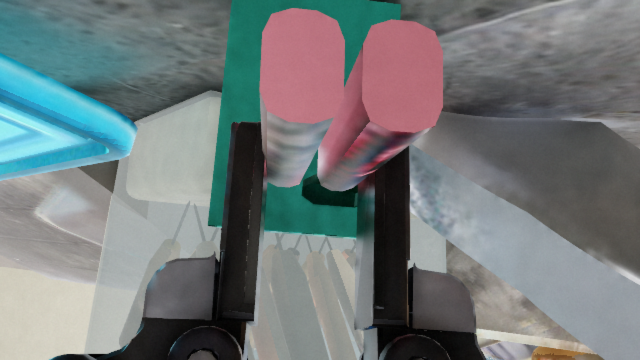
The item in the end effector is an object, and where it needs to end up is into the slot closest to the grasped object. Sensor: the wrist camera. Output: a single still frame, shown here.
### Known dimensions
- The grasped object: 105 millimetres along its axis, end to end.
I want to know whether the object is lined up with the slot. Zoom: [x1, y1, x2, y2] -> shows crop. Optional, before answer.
[160, 30, 400, 270]
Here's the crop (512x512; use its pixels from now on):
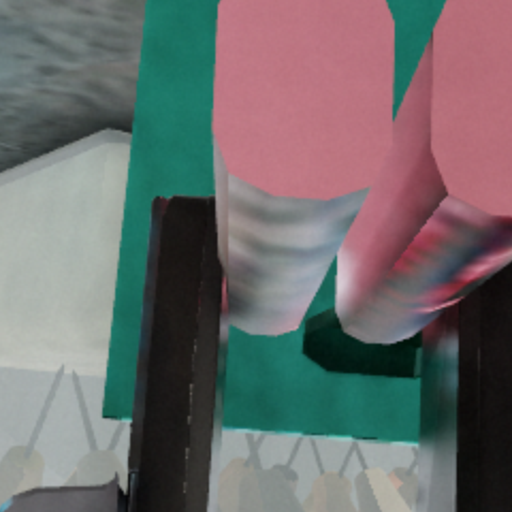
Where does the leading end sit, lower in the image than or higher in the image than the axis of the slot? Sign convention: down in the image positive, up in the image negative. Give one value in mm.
-4
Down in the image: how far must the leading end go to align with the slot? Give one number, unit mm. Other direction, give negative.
4
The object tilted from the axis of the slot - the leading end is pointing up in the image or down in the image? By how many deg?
1° down
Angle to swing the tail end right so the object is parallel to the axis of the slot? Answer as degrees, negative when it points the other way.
0
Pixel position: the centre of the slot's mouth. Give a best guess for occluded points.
(375,342)
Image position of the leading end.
(308,315)
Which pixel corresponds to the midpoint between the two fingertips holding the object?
(335,245)
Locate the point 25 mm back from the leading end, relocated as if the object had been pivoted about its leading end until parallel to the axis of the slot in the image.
(319,292)
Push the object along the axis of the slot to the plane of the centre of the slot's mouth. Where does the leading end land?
(308,316)
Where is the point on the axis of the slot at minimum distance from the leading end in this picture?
(376,341)
